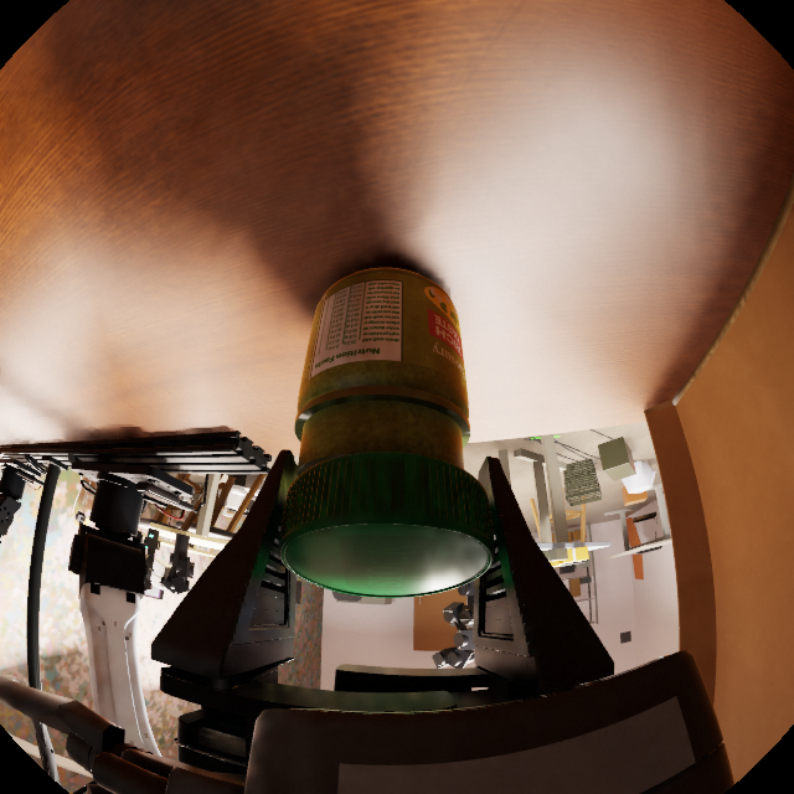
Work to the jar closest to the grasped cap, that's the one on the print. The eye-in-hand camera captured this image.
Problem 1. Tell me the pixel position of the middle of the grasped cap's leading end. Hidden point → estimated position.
(387, 514)
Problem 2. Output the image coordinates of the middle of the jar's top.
(381, 483)
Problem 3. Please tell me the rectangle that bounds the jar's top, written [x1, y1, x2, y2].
[296, 453, 465, 503]
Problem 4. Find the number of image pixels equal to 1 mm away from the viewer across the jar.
0.8
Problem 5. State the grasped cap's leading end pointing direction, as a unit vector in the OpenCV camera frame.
[0.00, -0.67, 0.75]
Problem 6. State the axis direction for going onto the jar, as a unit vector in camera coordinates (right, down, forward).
[0.02, -0.86, 0.51]
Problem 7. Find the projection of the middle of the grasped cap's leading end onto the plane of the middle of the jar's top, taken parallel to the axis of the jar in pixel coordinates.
(388, 480)
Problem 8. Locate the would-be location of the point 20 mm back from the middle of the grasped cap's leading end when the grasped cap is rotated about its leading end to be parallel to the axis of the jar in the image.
(386, 573)
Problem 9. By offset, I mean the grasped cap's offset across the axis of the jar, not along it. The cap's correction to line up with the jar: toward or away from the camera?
Away
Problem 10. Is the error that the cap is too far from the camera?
No
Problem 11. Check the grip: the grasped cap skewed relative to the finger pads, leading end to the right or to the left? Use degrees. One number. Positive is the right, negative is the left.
-0.9
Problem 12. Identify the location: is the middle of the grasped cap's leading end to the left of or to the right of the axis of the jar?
Right
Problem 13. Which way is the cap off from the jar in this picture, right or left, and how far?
Right, 2.5 mm
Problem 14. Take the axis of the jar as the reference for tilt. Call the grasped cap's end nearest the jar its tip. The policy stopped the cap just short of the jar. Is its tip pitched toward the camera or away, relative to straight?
Its tip is pitched away from the camera.
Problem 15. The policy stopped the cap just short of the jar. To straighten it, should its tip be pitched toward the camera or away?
Its tip should be pitched toward the camera.
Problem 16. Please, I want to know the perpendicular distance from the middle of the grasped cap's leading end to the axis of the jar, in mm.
5.3 mm
